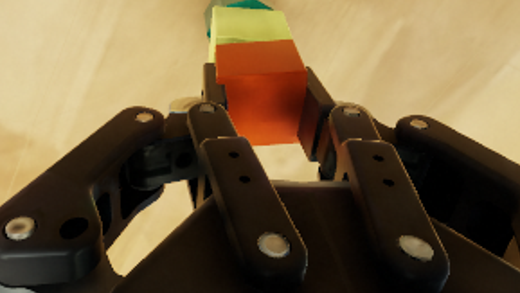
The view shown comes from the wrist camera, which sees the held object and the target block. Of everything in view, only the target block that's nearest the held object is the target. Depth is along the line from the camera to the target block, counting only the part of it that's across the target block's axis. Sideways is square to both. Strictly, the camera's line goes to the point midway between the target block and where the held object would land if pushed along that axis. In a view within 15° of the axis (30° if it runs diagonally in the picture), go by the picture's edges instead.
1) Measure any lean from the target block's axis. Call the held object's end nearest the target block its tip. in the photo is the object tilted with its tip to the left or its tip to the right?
right

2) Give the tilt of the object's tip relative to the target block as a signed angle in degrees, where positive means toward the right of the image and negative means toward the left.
+3°

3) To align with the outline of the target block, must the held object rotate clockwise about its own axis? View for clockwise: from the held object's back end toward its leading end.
yes

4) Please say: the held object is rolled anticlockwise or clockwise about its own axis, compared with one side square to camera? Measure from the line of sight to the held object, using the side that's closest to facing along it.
clockwise

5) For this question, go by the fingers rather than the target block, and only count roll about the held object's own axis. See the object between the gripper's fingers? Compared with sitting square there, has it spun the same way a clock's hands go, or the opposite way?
It has spun the opposite way to a clock's hands, by 7°.

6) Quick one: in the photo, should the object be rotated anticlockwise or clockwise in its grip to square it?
It should be rotated clockwise in its grip.

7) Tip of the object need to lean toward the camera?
No
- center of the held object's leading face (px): (254, 74)
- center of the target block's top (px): (251, 69)
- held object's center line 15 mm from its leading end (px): (259, 93)
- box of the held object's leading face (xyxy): [214, 37, 294, 108]
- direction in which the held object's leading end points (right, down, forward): [-0.03, -0.54, 0.84]
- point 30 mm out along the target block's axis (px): (263, 100)
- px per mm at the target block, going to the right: 2.3
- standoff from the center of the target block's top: 6.1 mm
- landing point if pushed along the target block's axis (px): (252, 69)
